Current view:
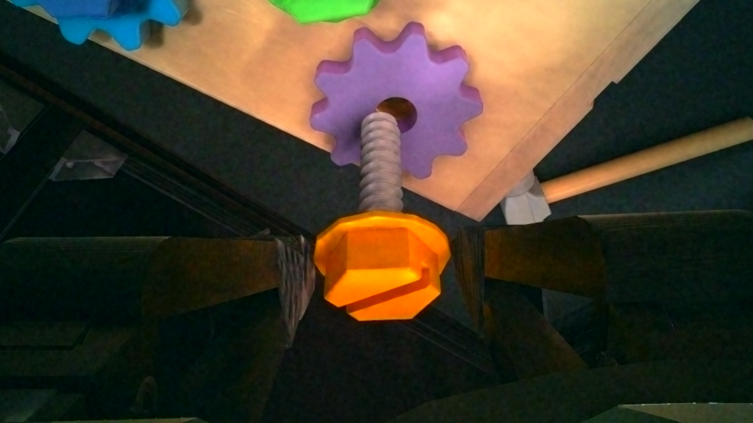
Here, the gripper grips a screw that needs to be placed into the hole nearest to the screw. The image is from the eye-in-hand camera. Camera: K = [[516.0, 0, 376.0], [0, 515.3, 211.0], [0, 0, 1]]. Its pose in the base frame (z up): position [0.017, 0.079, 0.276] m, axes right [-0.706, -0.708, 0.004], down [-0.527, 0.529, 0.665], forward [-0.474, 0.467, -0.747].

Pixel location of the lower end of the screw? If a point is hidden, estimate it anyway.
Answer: (379, 124)

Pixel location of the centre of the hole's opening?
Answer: (395, 116)

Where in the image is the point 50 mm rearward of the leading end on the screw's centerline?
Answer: (380, 262)

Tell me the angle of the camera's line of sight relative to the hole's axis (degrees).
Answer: 31.4 degrees

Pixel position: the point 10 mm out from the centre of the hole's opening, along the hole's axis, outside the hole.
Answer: (396, 134)

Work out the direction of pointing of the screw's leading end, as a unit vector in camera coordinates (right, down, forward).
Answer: [0.00, -0.78, 0.62]

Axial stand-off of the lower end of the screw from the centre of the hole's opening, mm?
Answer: 4 mm

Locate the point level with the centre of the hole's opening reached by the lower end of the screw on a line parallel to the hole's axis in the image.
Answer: (379, 116)

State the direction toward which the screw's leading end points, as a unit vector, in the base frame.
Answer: [0.12, -0.12, -0.99]

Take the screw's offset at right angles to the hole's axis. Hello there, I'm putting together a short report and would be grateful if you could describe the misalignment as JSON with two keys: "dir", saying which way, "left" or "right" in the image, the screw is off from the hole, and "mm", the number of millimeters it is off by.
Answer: {"dir": "left", "mm": 5}

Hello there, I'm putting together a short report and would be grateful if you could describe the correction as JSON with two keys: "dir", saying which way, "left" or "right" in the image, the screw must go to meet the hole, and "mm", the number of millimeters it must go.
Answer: {"dir": "right", "mm": 5}

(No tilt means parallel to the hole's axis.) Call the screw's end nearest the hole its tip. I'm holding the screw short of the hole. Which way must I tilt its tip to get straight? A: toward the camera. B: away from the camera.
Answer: B

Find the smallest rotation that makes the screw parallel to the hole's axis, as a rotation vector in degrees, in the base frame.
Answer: [7, 7, 0]

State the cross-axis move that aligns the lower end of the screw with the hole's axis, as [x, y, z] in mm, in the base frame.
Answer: [-3.6, -3.7, 0.0]

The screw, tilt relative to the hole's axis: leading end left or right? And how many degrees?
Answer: right, 0.7 degrees

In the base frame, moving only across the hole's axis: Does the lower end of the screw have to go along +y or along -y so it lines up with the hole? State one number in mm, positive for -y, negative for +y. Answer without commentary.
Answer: 4

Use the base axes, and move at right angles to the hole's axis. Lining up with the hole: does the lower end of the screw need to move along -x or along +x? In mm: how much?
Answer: -x, 4 mm
